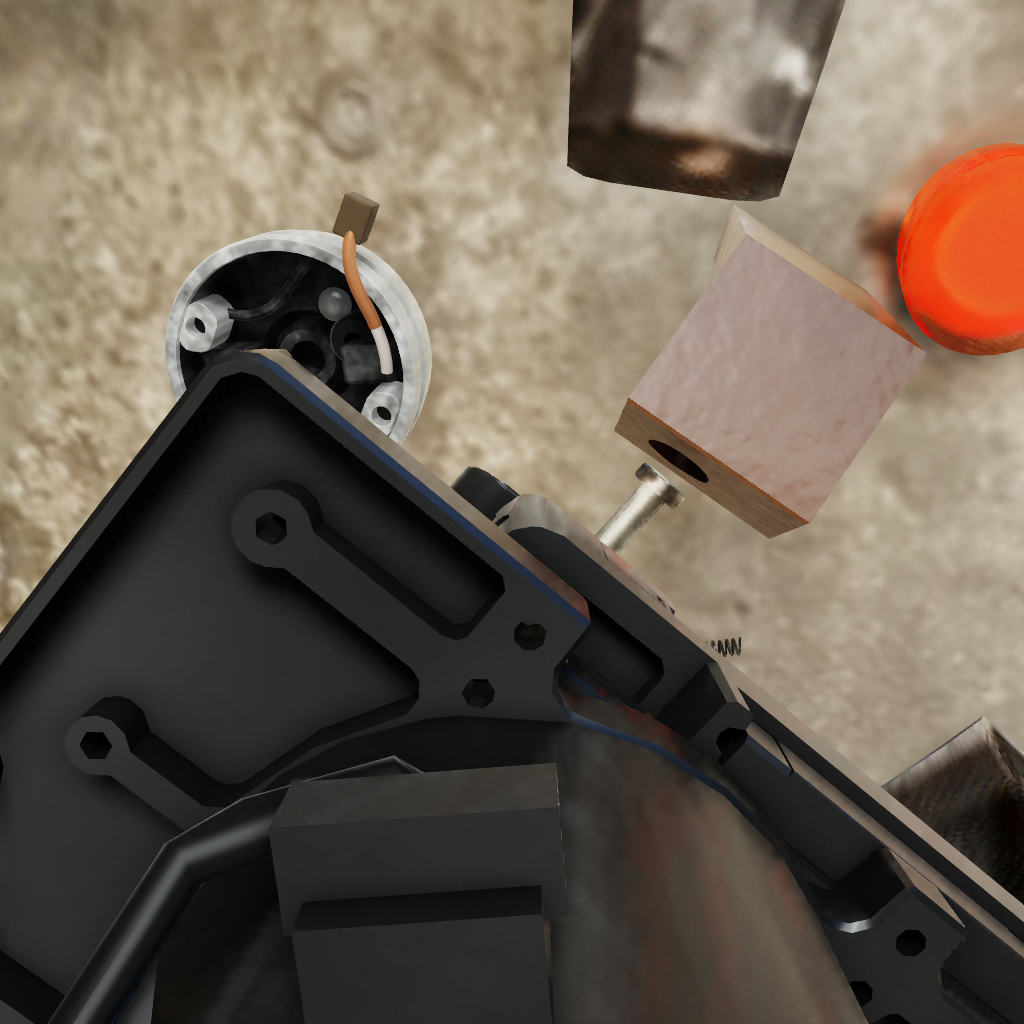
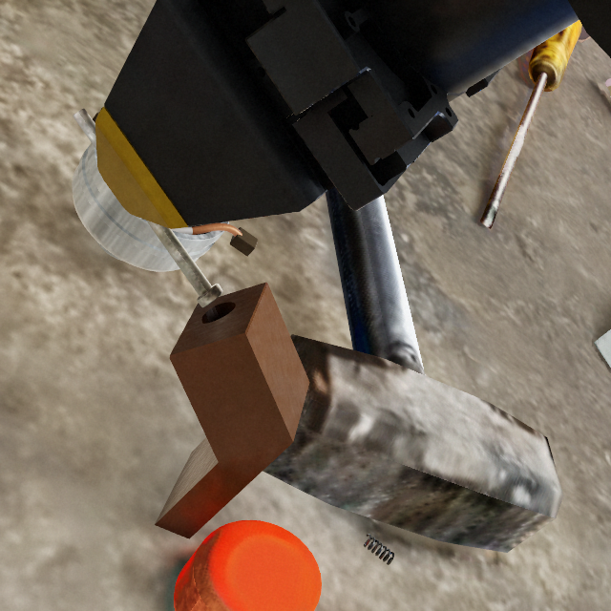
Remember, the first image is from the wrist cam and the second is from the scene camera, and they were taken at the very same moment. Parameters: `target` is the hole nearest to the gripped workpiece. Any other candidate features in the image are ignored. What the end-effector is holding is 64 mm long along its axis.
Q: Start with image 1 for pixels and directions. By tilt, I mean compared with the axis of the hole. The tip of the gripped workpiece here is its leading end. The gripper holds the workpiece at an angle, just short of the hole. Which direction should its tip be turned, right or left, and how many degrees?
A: Left, 7 degrees
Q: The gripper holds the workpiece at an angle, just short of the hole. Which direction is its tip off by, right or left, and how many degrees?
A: Right, 7 degrees
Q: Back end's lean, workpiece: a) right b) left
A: b
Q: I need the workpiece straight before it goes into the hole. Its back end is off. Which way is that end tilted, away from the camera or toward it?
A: Away from the camera.
